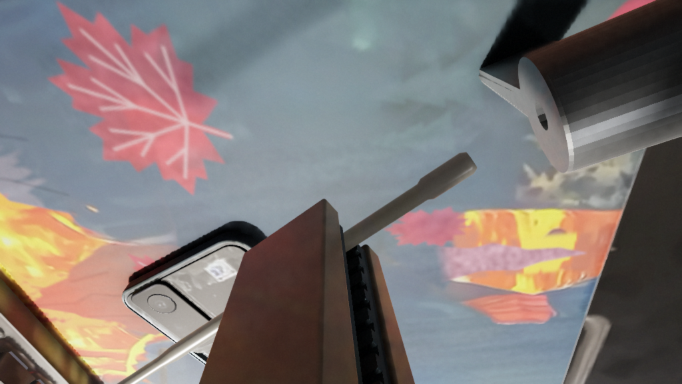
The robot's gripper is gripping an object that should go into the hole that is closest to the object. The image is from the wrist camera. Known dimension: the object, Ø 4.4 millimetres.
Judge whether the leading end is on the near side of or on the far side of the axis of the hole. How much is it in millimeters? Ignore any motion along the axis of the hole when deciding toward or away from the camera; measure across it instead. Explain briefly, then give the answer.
Leading end at [471, 159], hole at [541, 115]
Gap along the axis ≈ 12.2 mm
Pushed straight in, it lands at [545, 133]
Its miss has a component of 2.2 px to the far side
Scale that way ≈ 1.5 px/mm
Offset = 2.2 / 1.5 = 1.5 mm
Answer: 1.5 mm to the far side
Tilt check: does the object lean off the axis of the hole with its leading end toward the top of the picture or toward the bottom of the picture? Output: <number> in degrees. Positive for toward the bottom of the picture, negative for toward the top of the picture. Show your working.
Leading end at [471, 159]
50 mm back along its center line: [256, 299]
If it were straight, that would be at [234, 244]
The difference has a component of 58.9 px toward the bottom of the picture
At about 4.84 px/mm, that's 58.9 / 4.84 = 12.2 mm
Its tail end leans asin(12.2 / 50) = 14° that way, so its leading end points toward the top of the picture
Answer: -14
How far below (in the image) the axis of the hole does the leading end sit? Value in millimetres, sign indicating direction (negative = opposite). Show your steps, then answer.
Leading end at [471, 159], hole at [541, 115]
Gap along the axis ≈ 12.2 mm
Pushed straight in, it lands at [545, 133]
Its miss has a component of 18.1 px toward the bottom of the picture
Scale that way ≈ 6.17 px/mm
Offset = 18.1 / 6.17 = 2.9 mm
Answer: +2.9
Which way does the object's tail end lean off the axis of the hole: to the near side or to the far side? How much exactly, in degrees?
2 deg to the near side
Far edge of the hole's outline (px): [538, 117]
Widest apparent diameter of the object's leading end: 25 px
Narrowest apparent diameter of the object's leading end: 2 px
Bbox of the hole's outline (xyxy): [535, 101, 547, 130]
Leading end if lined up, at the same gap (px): [466, 143]
